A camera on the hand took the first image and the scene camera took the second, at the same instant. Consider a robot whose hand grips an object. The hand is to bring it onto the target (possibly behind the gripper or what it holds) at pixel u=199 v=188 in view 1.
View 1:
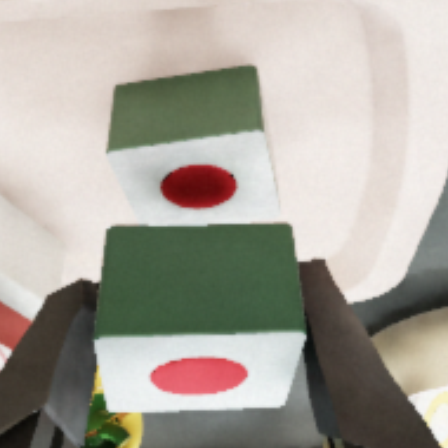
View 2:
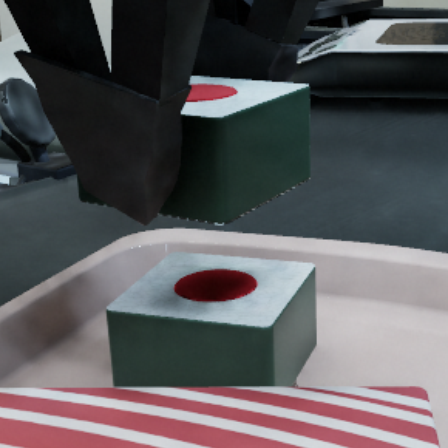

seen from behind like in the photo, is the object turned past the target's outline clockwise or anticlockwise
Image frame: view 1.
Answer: clockwise
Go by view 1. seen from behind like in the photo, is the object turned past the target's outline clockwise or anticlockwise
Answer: clockwise
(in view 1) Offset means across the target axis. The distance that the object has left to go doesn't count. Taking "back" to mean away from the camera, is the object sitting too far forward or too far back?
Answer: too far forward
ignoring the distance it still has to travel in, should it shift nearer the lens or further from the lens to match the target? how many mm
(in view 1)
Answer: further from the lens, 2.9 mm
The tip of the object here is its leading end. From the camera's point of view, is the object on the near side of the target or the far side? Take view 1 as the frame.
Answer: The near side.
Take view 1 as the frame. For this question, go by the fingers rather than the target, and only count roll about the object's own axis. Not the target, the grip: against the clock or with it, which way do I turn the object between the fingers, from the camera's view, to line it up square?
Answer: against
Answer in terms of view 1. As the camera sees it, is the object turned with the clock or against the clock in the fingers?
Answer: with
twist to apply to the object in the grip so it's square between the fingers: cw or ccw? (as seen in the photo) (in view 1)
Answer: ccw
